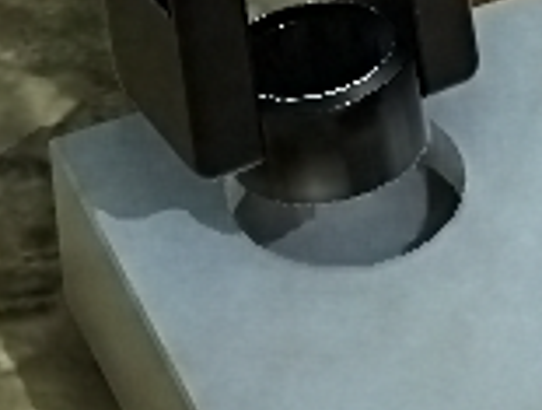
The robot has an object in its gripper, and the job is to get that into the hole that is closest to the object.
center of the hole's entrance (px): (345, 181)
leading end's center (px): (329, 149)
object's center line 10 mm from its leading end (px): (313, 66)
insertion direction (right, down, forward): [-0.01, 0.69, 0.72]
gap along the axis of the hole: 9.1 mm
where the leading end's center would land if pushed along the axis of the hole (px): (333, 212)
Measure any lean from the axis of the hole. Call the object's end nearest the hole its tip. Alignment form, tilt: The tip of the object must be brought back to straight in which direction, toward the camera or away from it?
The tip must be brought back 12.2° away from the camera.
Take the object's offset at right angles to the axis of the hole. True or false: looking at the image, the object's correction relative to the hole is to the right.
True
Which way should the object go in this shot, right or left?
It should go right.
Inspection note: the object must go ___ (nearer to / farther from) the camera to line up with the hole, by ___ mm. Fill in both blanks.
Farther from, 4.2 mm
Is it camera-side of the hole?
Yes.
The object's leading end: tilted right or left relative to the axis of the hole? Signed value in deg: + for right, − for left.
5.9
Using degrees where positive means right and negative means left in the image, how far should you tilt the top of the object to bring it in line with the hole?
5.9°
